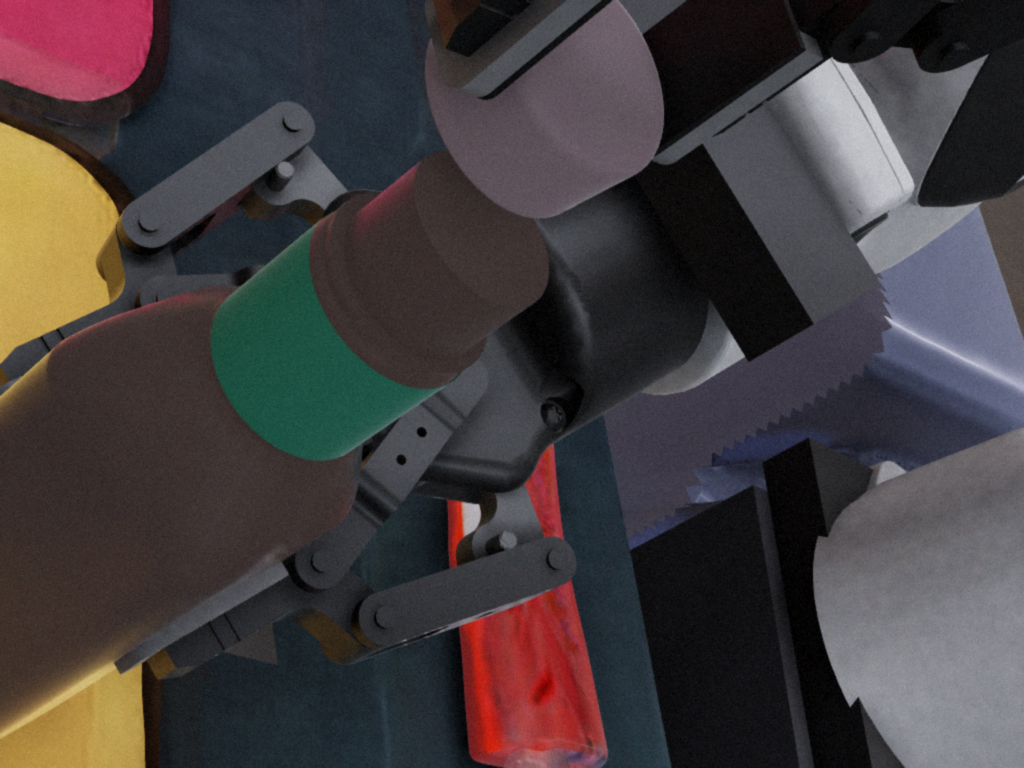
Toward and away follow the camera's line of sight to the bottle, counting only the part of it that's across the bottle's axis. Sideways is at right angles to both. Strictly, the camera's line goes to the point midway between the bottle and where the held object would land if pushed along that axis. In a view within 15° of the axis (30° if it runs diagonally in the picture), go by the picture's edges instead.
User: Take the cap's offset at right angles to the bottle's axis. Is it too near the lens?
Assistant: No

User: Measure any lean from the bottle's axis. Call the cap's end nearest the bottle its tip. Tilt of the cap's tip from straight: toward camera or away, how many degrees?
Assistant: Away, 6.5°

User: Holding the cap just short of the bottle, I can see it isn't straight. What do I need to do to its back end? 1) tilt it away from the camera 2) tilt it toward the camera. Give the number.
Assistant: 1

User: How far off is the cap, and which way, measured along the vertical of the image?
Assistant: 13.0 mm toward the top

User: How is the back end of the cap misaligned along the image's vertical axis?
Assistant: Tilted down
